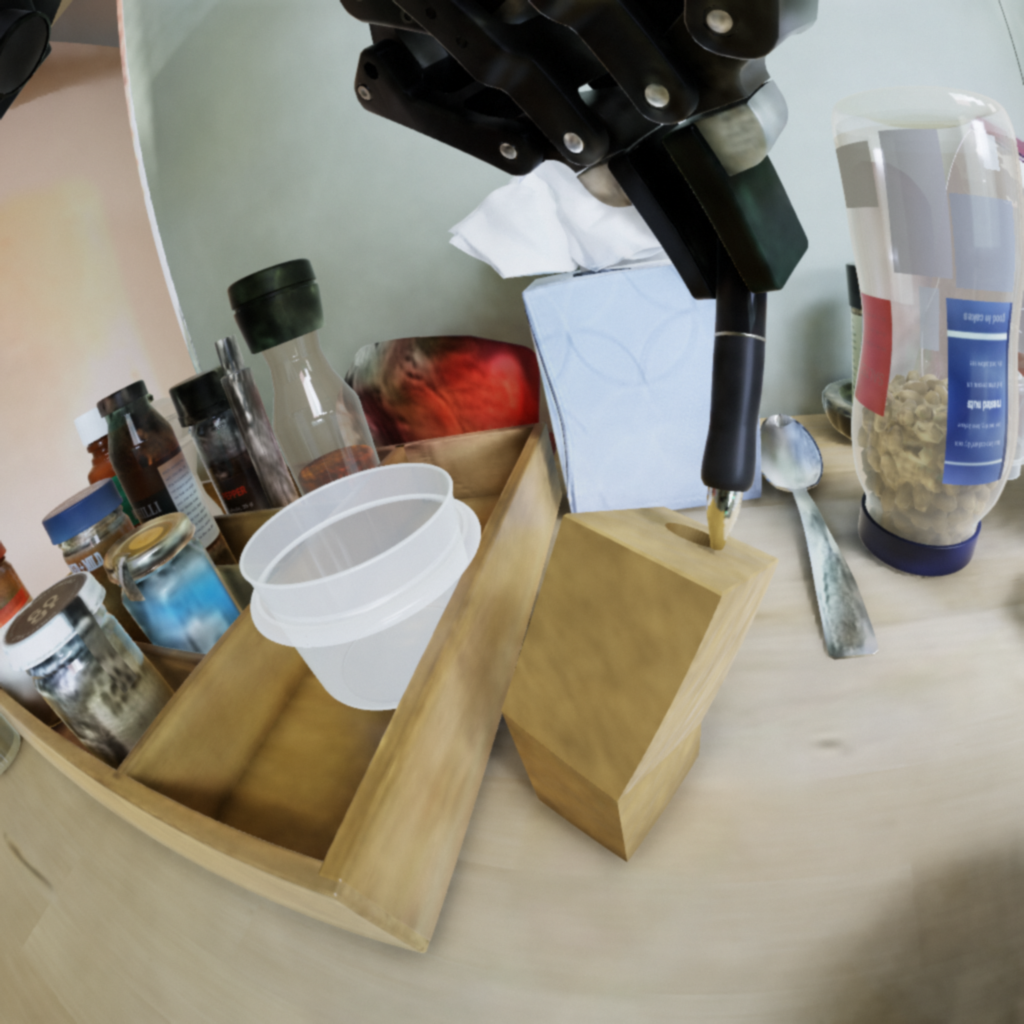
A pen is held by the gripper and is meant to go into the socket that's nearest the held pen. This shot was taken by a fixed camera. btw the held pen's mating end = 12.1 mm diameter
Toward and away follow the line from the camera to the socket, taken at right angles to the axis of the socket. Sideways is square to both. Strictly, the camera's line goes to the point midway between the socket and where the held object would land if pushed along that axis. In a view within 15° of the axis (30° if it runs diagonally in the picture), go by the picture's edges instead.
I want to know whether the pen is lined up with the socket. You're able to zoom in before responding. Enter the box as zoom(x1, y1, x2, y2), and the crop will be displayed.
zoom(580, 330, 890, 640)
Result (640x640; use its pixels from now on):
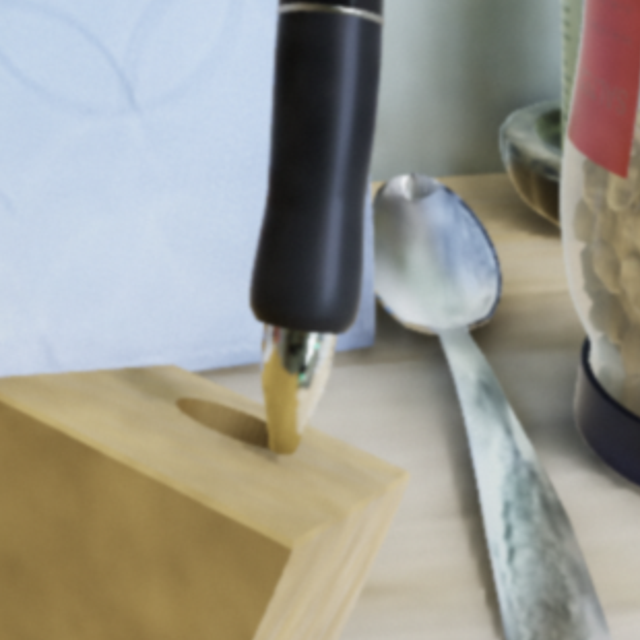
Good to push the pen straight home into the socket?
Not yet. Swing the pen's back end 12 deg right, pivoting on its leading end. Move the pen 6.1 mm left and 10.4 mm to the far side. Then push it straight in.
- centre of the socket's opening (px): [236, 423]
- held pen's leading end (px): [282, 451]
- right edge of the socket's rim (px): [297, 447]
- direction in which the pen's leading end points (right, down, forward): [-0.06, 0.97, 0.22]
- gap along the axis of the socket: 1.2 mm
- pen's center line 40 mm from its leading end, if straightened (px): [399, 96]
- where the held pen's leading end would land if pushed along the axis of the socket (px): [278, 461]
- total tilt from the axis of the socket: 12 deg
